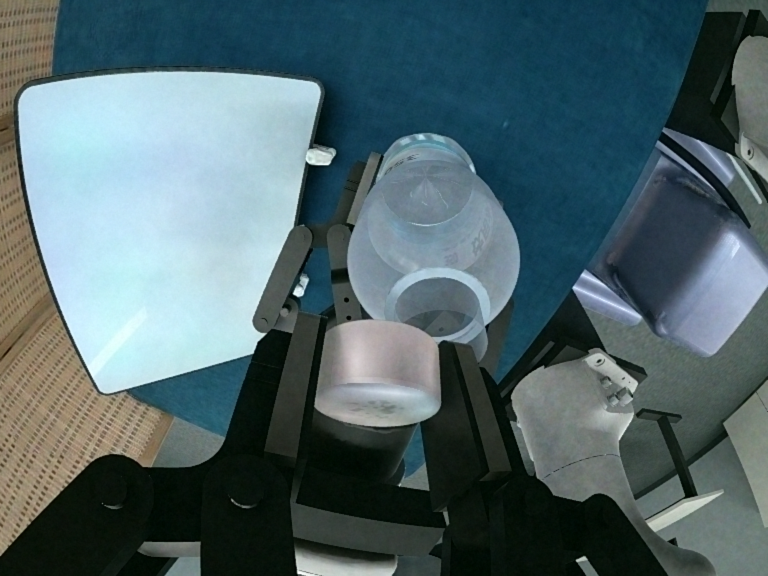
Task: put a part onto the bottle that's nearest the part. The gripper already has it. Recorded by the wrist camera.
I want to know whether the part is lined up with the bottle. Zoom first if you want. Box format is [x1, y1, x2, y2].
[210, 130, 570, 490]
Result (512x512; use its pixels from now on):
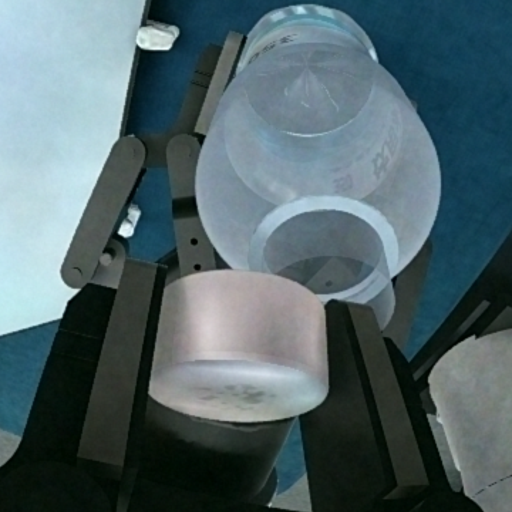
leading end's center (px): (239, 317)
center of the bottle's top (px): (323, 261)
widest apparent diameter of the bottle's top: 152 px
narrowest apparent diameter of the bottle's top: 116 px
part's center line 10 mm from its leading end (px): (236, 369)
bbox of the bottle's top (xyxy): [247, 196, 398, 314]
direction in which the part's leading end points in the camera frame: [0.04, -0.77, 0.64]
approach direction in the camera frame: [0.08, -0.58, 0.81]
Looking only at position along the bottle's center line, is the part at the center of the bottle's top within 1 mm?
no
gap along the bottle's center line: 17 mm
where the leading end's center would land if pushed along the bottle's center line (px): (247, 255)
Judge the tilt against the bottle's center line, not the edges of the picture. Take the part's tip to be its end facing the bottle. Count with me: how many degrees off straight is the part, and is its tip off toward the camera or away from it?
15 degrees, toward the camera.
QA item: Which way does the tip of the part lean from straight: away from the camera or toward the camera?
The tip leans 15° toward the camera.
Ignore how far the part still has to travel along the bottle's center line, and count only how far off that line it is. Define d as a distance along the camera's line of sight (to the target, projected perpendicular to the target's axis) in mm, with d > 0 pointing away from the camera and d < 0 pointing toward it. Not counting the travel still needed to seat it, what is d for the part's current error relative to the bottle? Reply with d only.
-1
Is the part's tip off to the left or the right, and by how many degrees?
The left, 2°
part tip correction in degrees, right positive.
2
